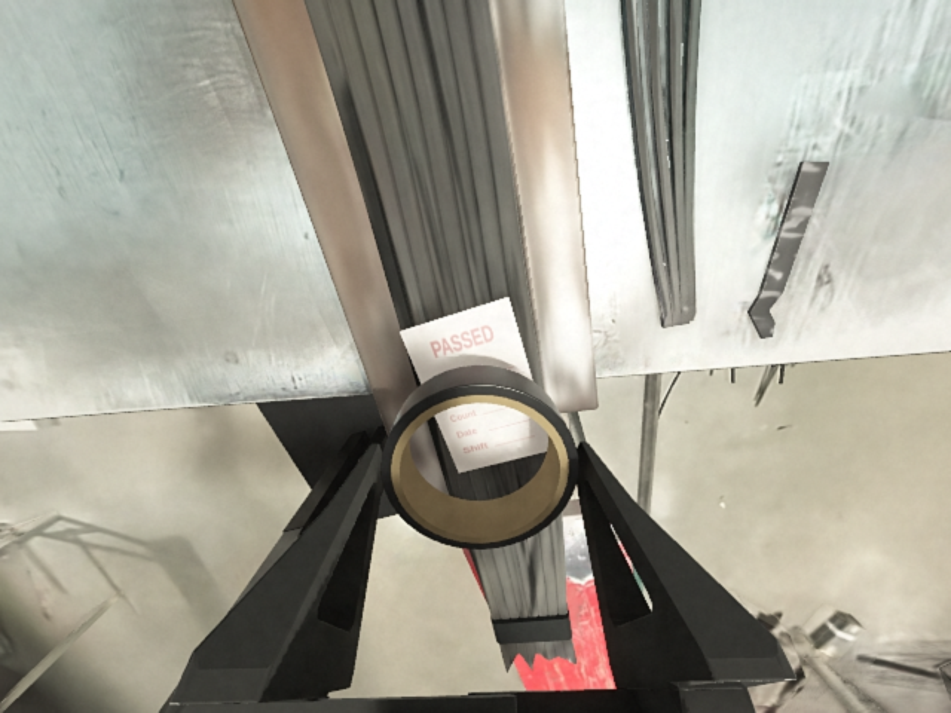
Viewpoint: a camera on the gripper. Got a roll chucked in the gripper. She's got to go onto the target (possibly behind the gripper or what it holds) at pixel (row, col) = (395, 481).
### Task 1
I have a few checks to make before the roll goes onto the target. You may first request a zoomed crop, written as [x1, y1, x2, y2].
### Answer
[320, 210, 710, 600]
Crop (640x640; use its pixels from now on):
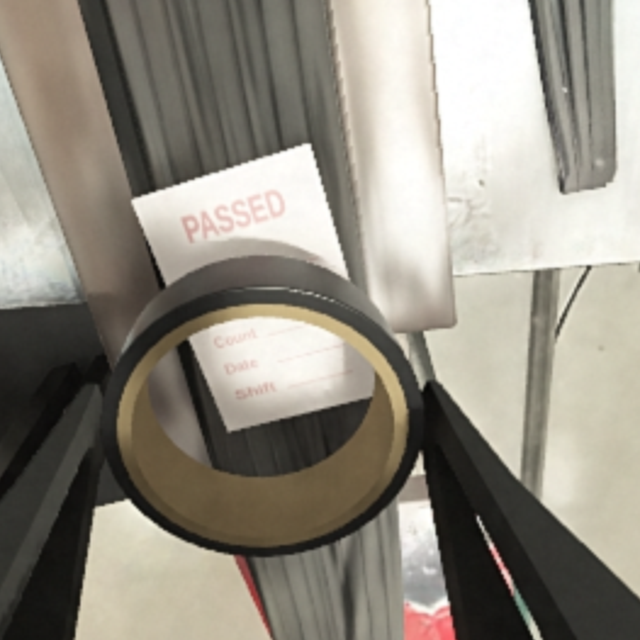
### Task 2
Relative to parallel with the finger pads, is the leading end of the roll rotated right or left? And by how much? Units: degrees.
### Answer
Right, 0.5°
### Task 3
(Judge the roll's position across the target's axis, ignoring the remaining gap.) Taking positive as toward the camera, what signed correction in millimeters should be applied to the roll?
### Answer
+17.7 mm
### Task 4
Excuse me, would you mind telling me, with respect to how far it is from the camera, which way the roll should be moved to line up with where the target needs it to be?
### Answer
Nearer the camera
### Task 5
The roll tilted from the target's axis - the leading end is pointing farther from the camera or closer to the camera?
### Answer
Farther
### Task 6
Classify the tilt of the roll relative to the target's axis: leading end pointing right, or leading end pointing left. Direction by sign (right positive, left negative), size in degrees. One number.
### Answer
-2.8
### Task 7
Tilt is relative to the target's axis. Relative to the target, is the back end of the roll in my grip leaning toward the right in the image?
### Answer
Yes
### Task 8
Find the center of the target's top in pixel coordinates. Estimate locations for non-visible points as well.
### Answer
(264, 304)
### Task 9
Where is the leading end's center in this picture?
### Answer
(261, 385)
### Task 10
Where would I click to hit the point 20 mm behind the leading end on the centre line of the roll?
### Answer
(262, 429)
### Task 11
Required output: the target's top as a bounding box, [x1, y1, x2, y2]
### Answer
[129, 142, 383, 433]
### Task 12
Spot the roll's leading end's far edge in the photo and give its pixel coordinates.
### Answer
(256, 497)
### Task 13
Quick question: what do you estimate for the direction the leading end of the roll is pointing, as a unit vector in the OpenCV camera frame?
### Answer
[-0.01, -0.31, 0.95]
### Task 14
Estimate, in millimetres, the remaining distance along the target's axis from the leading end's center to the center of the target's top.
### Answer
18.7 mm
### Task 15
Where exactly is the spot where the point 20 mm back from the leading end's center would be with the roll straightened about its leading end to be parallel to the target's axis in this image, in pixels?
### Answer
(259, 431)
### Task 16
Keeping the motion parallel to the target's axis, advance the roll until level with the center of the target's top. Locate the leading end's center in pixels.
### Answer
(262, 351)
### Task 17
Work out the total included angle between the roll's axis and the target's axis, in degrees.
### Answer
3.5°
